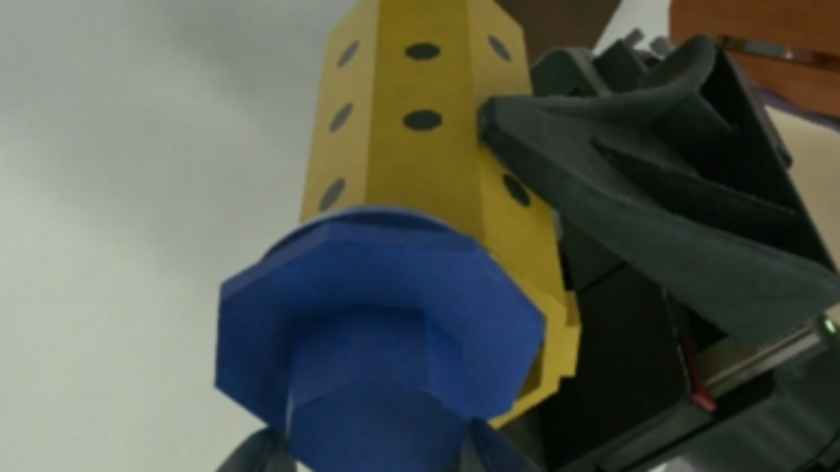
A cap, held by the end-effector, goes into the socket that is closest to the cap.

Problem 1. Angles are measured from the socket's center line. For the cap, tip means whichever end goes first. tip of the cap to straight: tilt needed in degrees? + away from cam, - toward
+5°

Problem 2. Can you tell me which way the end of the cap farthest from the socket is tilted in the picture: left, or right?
Right

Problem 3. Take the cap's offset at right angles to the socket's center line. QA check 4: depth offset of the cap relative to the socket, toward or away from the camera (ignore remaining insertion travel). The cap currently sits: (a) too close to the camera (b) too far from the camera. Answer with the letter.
a

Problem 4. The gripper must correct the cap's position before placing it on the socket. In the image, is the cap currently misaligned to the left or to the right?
To the left

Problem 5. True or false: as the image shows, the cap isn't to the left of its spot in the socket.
False

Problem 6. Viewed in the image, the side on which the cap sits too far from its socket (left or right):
Left
